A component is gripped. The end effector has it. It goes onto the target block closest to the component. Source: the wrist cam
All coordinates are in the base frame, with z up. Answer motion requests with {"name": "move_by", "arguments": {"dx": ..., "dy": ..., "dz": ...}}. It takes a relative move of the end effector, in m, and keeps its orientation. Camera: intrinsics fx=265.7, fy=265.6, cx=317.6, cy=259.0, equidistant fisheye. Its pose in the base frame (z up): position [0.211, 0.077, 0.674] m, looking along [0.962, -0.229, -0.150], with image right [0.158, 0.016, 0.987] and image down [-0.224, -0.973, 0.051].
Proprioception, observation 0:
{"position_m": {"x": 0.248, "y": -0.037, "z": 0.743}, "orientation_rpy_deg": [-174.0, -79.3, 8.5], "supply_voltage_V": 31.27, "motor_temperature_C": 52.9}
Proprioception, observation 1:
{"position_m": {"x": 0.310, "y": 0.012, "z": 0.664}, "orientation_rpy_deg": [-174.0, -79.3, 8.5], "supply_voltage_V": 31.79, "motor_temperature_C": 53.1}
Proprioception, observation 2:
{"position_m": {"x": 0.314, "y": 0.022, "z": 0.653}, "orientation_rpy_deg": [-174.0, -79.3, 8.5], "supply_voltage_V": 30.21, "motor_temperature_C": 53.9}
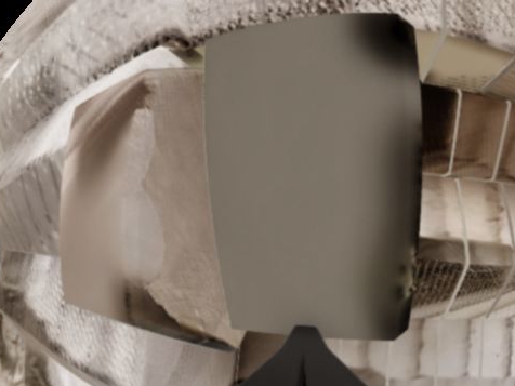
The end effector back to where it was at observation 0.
{"name": "move_by", "arguments": {"dx": -0.066, "dy": -0.059, "dz": 0.090}}
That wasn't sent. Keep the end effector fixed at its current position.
{"name": "move_by", "arguments": {"dx": 0.000, "dy": 0.000, "dz": 0.000}}
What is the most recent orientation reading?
[-174.0, -79.3, 8.5]
